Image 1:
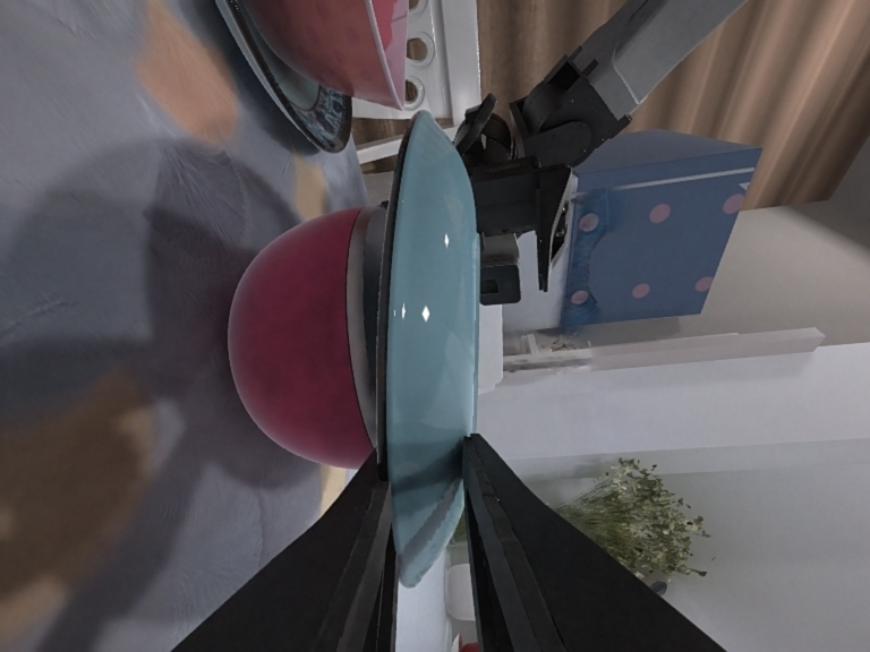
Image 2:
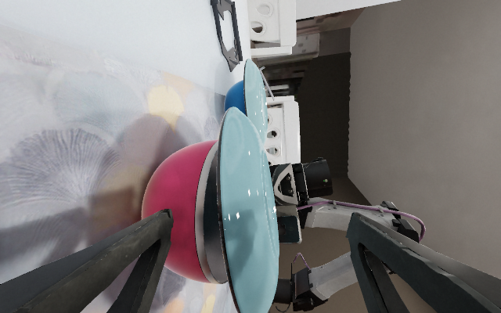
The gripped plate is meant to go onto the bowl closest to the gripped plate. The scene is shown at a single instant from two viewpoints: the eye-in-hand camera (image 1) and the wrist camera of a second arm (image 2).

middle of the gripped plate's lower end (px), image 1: x=430, y=341
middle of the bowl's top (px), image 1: x=403, y=334
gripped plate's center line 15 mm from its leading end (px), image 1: x=462, y=342
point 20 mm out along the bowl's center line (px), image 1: x=443, y=330
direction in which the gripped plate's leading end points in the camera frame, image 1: [-0.99, -0.02, 0.11]
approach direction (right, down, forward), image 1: [-0.99, 0.10, 0.11]
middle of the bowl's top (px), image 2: x=233, y=204
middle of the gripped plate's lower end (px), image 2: x=249, y=202
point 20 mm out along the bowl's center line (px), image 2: x=254, y=205
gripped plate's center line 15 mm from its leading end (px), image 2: x=265, y=200
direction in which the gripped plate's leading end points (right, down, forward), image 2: [-0.98, 0.15, 0.15]
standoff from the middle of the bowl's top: 13.9 mm
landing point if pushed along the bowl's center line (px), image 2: x=235, y=202
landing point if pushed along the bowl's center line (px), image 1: x=401, y=344
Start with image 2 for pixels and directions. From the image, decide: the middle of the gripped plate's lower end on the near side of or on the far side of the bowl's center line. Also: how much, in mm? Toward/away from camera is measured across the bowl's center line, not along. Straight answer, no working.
9.2 mm to the far side
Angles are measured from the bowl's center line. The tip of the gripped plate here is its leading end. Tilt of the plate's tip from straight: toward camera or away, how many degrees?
Toward, 2°
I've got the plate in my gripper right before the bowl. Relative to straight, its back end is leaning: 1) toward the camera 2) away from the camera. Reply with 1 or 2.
2
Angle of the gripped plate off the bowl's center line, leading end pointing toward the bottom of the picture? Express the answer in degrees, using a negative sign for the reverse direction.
7
